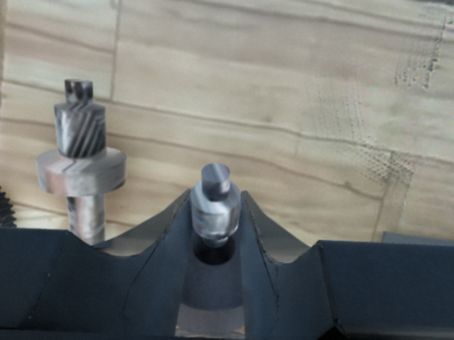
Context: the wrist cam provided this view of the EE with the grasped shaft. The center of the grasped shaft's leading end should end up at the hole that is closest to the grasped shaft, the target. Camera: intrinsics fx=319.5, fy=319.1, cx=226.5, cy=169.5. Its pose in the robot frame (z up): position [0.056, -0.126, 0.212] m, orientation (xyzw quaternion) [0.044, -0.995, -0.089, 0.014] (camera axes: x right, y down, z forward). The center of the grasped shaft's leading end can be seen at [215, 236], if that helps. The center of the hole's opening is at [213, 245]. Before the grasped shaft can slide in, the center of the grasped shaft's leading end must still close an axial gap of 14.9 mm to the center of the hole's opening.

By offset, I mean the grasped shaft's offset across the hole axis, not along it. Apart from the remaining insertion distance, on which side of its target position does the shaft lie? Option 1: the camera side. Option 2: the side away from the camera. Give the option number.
1
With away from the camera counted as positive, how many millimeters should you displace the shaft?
4.8 mm
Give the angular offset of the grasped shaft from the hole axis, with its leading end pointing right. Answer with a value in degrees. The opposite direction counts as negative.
4
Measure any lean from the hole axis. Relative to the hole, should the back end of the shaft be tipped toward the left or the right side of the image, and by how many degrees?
Toward the right side, 4 degrees
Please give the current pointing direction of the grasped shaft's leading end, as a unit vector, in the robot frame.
[-0.06, 0.86, -0.51]
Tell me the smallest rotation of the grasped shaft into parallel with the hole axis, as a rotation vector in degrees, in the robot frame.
[-2, -2, -3]
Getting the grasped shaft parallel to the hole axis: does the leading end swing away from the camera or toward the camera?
away
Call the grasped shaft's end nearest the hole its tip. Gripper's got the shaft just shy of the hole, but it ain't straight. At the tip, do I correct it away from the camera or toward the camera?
Away
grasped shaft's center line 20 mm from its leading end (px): [215, 209]
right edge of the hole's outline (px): [235, 247]
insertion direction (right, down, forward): [-0.09, 0.72, 0.69]
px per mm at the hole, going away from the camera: 1.6
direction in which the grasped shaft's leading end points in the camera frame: [-0.03, 0.76, 0.65]
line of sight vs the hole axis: 33°
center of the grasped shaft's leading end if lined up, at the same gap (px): [215, 229]
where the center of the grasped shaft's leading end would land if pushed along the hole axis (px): [213, 253]
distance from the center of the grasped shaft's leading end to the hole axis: 4.8 mm
